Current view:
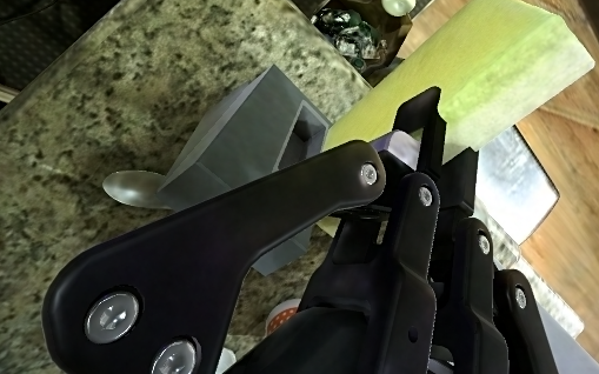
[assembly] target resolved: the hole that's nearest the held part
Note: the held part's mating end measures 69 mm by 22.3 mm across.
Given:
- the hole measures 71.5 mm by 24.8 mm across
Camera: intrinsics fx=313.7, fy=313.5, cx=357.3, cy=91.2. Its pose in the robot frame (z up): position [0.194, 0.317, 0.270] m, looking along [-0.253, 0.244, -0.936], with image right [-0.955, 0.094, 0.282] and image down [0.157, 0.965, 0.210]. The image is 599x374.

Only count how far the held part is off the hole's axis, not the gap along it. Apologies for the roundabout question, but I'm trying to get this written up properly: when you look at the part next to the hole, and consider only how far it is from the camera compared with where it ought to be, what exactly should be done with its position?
Move it farther from the camera
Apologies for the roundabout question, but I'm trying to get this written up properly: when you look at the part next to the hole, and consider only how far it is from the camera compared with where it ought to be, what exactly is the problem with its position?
It's too close to the camera
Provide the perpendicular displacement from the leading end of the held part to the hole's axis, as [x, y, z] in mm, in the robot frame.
[-6.9, -14.6, -34.5]
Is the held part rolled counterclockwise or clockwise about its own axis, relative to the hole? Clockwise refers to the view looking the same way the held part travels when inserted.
clockwise
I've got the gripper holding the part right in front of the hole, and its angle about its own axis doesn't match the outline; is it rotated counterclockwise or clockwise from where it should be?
It's rotated 2° clockwise from where it should be.
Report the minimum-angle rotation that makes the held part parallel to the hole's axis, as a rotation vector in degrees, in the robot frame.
[-2, -1, -7]
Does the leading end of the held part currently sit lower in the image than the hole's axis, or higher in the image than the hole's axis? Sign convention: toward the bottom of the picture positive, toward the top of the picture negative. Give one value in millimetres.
24
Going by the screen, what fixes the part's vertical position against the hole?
Bring it higher
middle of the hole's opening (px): (306, 144)
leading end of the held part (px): (332, 178)
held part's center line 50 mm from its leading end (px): (405, 118)
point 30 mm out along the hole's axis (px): (342, 118)
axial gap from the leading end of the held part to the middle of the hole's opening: 20 mm
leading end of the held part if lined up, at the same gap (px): (329, 128)
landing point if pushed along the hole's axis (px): (304, 196)
